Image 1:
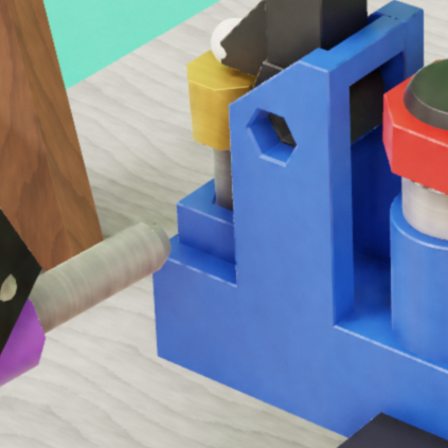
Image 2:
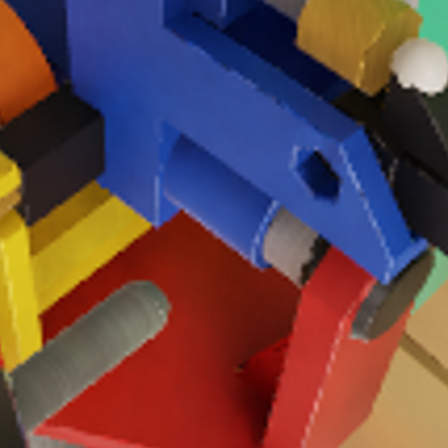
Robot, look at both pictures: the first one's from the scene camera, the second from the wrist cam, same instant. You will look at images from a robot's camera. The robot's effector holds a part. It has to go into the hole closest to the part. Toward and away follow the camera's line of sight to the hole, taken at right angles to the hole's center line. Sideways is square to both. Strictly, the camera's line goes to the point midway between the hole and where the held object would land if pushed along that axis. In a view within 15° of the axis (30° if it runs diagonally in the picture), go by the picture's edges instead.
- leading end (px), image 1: (157, 240)
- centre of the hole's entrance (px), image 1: (271, 137)
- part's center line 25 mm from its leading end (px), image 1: (38, 306)
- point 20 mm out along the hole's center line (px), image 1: (192, 190)
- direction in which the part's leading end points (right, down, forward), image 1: [0.65, -0.35, 0.67]
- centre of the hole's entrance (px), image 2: (315, 174)
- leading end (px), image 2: (154, 298)
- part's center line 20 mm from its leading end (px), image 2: (51, 377)
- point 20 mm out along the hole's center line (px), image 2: (224, 245)
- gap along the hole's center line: 32.2 mm
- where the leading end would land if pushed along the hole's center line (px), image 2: (304, 181)
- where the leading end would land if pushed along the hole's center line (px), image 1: (287, 152)
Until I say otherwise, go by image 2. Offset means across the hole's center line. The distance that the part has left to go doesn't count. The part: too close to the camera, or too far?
Too far
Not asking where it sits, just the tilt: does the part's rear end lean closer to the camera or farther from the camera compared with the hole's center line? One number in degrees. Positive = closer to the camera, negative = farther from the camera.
5
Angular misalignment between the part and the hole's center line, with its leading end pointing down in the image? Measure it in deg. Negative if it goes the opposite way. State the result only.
0
